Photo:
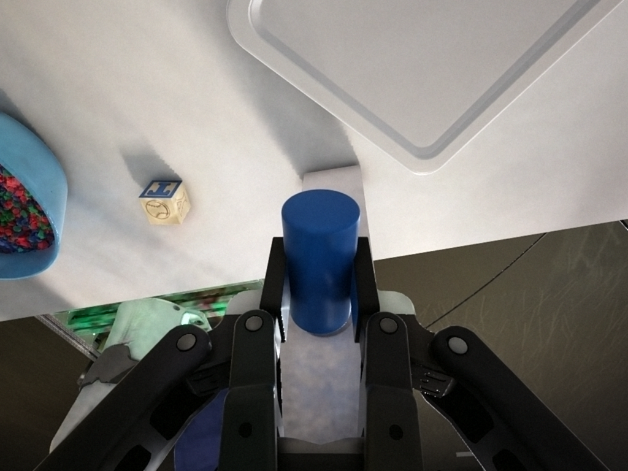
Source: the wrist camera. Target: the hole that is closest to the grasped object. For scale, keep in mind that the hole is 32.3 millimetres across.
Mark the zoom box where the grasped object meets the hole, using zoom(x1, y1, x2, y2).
zoom(160, 160, 460, 460)
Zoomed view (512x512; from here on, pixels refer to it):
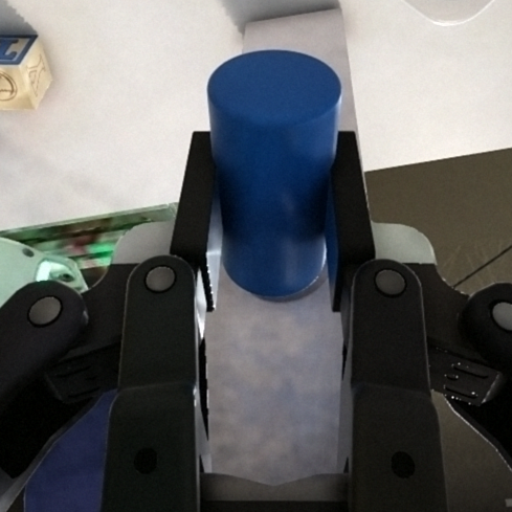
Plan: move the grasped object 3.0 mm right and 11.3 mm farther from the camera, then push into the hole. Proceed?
Not yet. Tilt the grasped object's tail end 11 deg left, pivoting on its leading end. Then make that move, and push it straight in.
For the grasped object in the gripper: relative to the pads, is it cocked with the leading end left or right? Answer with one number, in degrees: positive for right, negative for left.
0
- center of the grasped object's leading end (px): [273, 254]
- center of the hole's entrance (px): [284, 256]
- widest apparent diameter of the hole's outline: 102 px
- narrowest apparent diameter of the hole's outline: 84 px
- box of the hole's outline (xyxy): [234, 216, 335, 302]
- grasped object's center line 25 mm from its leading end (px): [273, 190]
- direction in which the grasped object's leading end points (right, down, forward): [0.01, 0.79, 0.61]
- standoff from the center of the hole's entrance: 17.4 mm
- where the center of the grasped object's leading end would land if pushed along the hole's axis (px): [284, 288]
